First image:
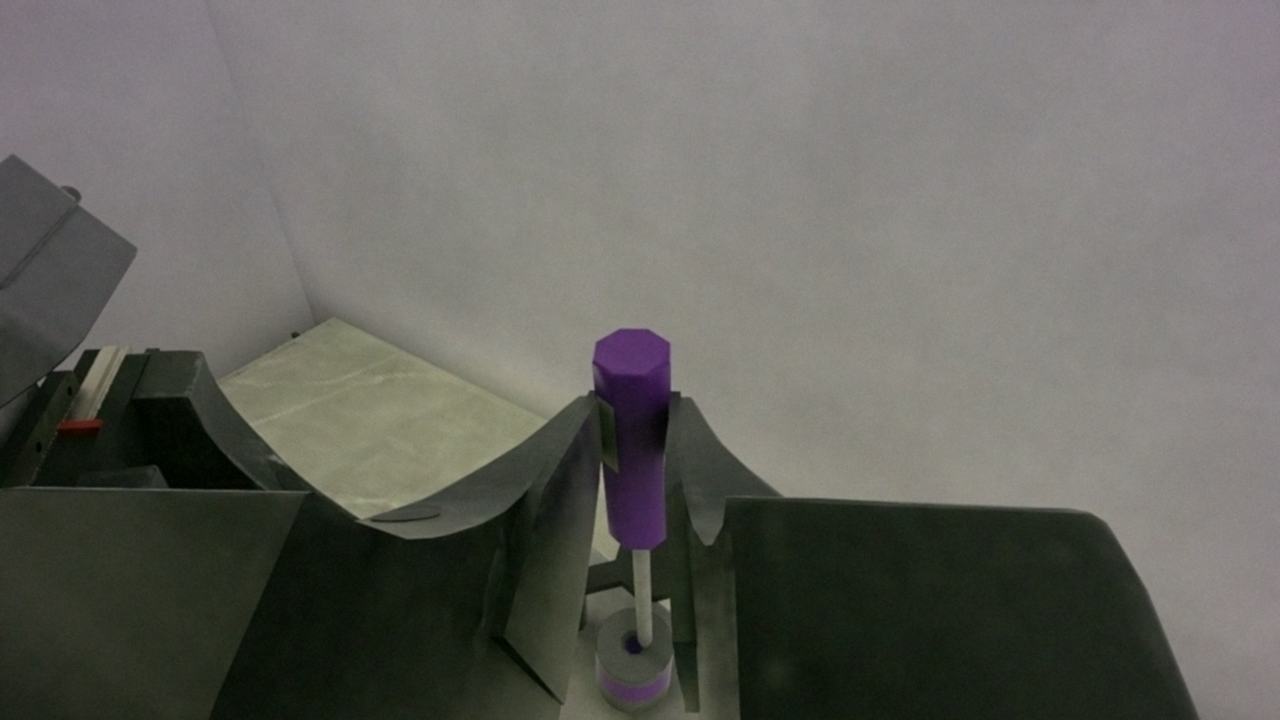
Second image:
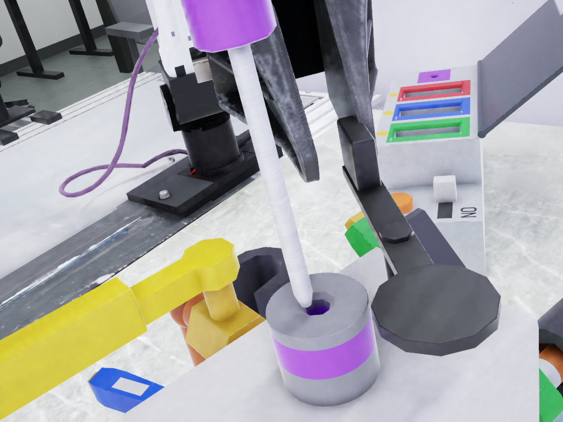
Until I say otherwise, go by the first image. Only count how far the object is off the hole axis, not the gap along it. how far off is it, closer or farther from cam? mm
closer, 1.5 mm
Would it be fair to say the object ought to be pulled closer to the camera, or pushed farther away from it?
pushed
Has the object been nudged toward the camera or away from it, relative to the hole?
Toward it
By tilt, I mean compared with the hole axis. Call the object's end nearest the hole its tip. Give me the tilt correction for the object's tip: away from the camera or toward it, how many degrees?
Toward the camera, 3°
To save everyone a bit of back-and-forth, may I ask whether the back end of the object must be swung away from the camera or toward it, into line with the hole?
Away
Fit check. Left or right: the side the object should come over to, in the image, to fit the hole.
Left
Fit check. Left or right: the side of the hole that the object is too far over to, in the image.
Right
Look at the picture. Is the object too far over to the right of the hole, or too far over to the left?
right
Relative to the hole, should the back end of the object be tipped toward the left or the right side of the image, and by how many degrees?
Toward the right side, 3 degrees
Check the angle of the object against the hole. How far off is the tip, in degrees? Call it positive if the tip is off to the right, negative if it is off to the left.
+3°
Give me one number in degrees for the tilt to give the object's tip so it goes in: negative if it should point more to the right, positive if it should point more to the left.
+3°
